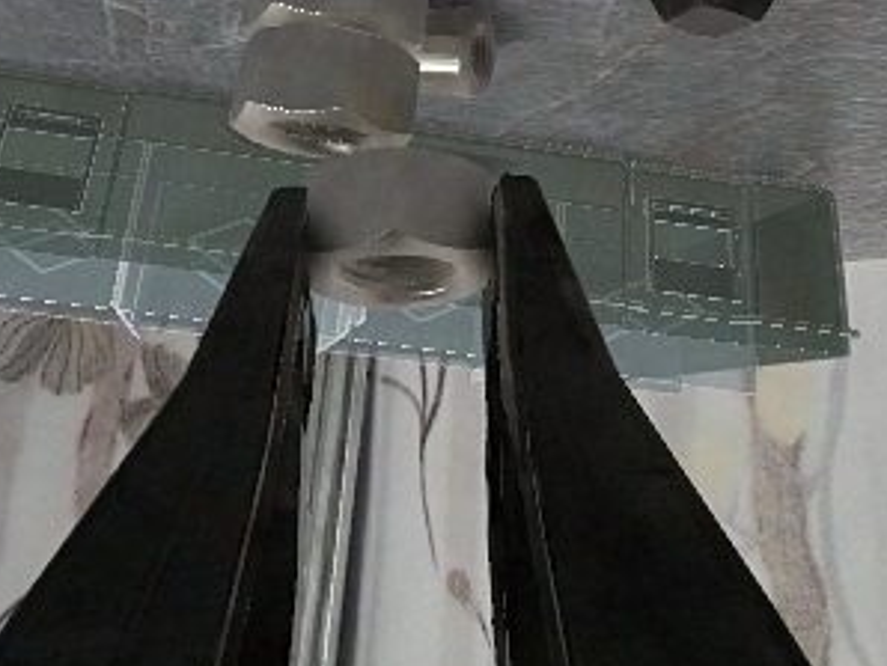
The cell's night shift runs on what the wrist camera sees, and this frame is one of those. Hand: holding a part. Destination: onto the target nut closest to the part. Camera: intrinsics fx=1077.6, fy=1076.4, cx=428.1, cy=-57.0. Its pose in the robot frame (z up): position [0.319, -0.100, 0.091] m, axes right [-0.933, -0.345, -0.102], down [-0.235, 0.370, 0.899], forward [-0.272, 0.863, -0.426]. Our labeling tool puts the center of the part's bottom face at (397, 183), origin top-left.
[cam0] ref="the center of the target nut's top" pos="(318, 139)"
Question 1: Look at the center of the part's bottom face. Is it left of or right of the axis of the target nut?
right

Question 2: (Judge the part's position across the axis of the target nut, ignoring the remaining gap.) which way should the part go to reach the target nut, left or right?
left

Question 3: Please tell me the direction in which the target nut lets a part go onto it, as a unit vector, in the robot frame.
[0.00, 0.00, -1.00]

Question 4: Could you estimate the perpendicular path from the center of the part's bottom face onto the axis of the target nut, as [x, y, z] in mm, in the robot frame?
[9.5, 8.3, 0.0]

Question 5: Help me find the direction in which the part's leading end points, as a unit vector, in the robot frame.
[0.04, 0.22, -0.97]

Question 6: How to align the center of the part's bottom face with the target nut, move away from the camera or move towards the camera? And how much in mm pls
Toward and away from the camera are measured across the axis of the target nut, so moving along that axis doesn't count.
away, 5.6 mm

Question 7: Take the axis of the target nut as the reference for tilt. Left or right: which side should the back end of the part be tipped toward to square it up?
Left

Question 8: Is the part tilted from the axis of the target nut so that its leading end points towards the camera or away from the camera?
away

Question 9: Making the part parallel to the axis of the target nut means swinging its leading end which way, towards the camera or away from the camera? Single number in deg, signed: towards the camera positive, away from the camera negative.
+12

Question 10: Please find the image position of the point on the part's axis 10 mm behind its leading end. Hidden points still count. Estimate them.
(397, 257)

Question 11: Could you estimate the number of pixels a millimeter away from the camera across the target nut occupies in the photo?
1.8

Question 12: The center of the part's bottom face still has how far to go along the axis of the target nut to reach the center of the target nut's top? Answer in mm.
6.1 mm

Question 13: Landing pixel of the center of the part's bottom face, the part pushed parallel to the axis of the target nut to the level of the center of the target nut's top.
(402, 139)

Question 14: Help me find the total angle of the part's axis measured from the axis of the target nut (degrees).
13°
